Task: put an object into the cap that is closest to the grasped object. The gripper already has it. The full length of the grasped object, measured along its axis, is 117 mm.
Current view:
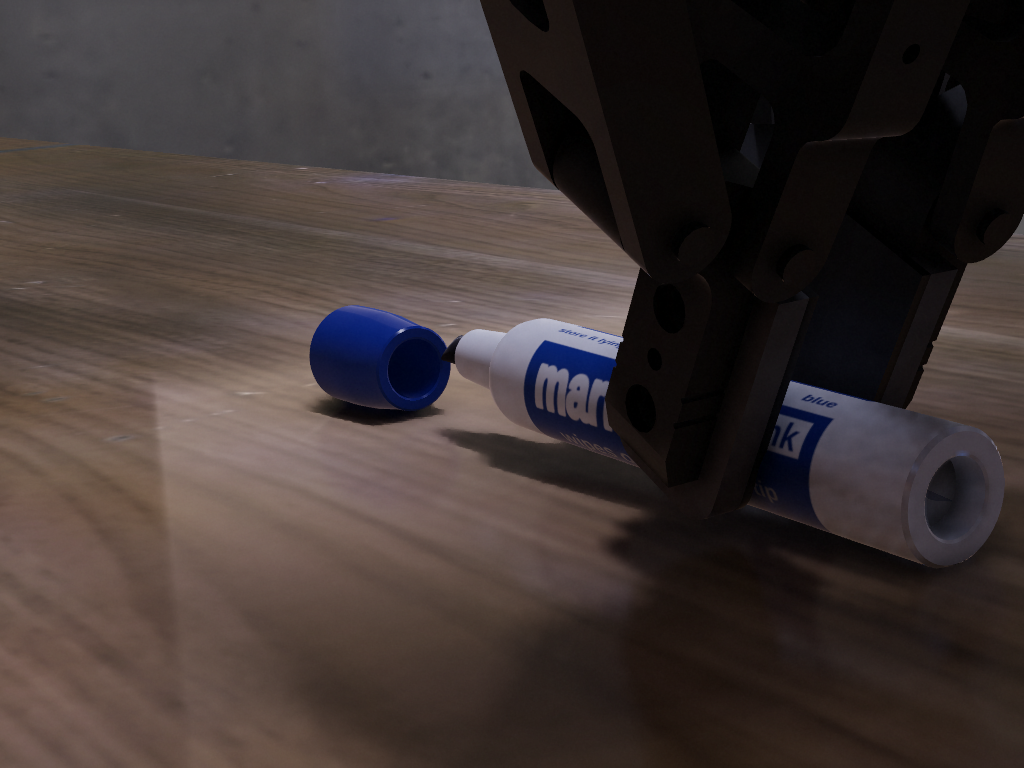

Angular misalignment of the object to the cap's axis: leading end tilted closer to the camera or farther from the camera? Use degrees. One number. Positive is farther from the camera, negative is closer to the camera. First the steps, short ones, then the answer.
Leading end at (445, 351)
50 mm back along its center line: (621, 404)
If it were straight, that would be at (615, 390)
The difference has a component of 9.6 px farther from the camera
At about 5.28 px/mm, that's 9.6 / 5.28 = 1.8 mm
Its rear end leans asin(1.8 / 50) = 2° that way, so its leading end points closer to the camera
So: -2
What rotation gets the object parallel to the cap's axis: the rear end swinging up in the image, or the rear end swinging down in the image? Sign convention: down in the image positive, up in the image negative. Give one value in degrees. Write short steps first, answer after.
Leading end at (445, 351)
50 mm back along its center line: (621, 404)
If it were straight, that would be at (615, 390)
The difference has a component of 12.3 px down in the image
At about 6.61 px/mm, that's 12.3 / 6.61 = 1.9 mm
Its rear end leans asin(1.9 / 50) = 2° that way, so its leading end points up in the image
So: -2
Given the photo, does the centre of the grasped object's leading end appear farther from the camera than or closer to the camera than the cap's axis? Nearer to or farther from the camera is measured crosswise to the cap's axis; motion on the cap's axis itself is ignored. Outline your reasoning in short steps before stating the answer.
Leading end at (445, 351), cap at (414, 368)
Gap along the axis ≈ 11.4 mm
Pushed straight in, it lands at (412, 343)
Its miss has a component of 8.7 px closer to the camera
Scale that way ≈ 4.84 px/mm
Offset = 8.7 / 4.84 = 1.8 mm
So: Closer
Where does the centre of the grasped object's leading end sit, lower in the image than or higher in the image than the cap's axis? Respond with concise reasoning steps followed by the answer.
Leading end at (445, 351), cap at (414, 368)
Gap along the axis ≈ 11.4 mm
Pushed straight in, it lands at (412, 343)
Its miss has a component of 24.0 px up in the image
Scale that way ≈ 5.63 px/mm
Offset = 24.0 / 5.63 = 4.3 mm
So: Higher
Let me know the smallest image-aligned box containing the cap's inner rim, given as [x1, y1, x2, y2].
[389, 339, 440, 398]
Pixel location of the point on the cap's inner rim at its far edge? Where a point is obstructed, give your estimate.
(439, 374)
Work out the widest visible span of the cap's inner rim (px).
60
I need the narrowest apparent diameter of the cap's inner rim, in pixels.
51
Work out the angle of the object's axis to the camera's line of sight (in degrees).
34
